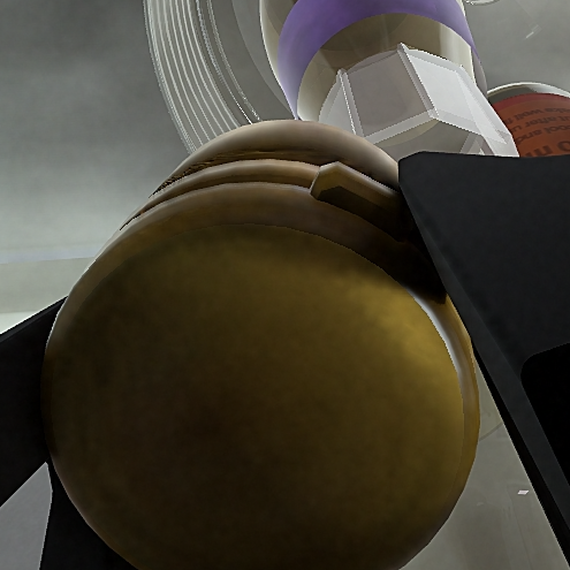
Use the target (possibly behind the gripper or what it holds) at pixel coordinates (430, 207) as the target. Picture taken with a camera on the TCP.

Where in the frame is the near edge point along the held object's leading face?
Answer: (259, 120)
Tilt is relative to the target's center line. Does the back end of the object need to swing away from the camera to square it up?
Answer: Yes
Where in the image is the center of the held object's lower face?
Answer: (291, 264)
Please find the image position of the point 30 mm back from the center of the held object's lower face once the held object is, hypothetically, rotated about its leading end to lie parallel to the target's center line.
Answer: (298, 465)
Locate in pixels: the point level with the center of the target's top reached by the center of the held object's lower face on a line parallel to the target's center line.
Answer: (288, 194)
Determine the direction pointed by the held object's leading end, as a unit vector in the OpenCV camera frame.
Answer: [0.09, -0.20, 0.98]
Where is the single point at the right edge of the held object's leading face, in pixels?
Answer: (440, 237)
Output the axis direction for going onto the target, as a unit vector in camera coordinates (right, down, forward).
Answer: [-0.02, -0.39, 0.92]
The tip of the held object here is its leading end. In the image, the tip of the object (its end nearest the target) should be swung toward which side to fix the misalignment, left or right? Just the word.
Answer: left
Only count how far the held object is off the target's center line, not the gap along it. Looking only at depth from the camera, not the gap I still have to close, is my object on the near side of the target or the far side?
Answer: It's on the near side.
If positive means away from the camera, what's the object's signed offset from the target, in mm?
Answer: -6.3 mm
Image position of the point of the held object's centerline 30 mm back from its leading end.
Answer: (258, 401)
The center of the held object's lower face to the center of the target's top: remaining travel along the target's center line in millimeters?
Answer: 17.7 mm
